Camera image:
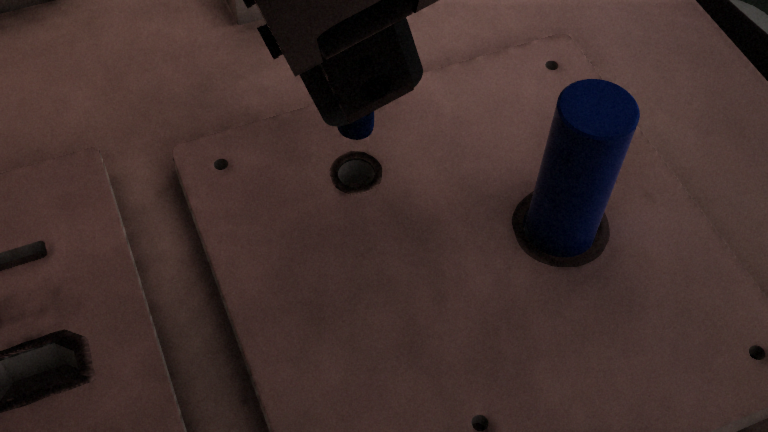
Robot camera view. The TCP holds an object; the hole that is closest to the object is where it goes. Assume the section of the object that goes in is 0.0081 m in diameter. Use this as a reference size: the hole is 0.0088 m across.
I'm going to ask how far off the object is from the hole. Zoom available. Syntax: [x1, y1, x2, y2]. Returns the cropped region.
[300, 100, 440, 240]
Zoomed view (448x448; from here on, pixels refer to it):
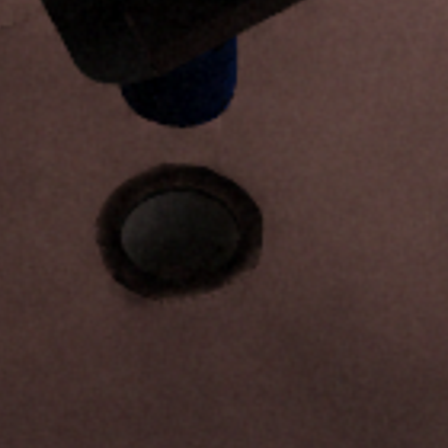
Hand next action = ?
It's lined up and straight, so slide it straight in.
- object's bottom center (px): [178, 87]
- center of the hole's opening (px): [179, 232]
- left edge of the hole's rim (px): [120, 232]
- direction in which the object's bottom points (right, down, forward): [-0.02, 0.58, 0.81]
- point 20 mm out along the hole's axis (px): [179, 53]
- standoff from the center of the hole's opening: 15.9 mm
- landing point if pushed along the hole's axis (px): [179, 228]
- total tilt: 0.5°
